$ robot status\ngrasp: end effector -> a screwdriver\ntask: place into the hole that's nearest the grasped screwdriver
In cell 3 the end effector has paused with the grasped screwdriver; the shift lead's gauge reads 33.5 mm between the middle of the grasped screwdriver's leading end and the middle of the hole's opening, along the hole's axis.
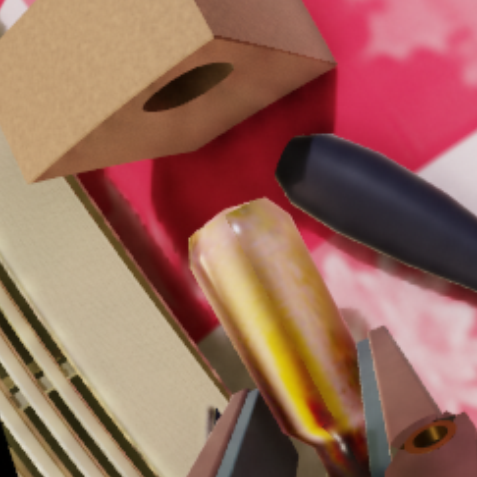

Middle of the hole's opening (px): (188, 87)
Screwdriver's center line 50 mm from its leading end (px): (330, 408)
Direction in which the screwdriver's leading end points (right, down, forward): [-0.47, -0.86, -0.20]
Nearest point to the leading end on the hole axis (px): (248, 203)
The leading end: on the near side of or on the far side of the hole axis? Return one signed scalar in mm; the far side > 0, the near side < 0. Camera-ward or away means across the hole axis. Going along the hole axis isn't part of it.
-18
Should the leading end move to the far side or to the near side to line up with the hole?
Far side
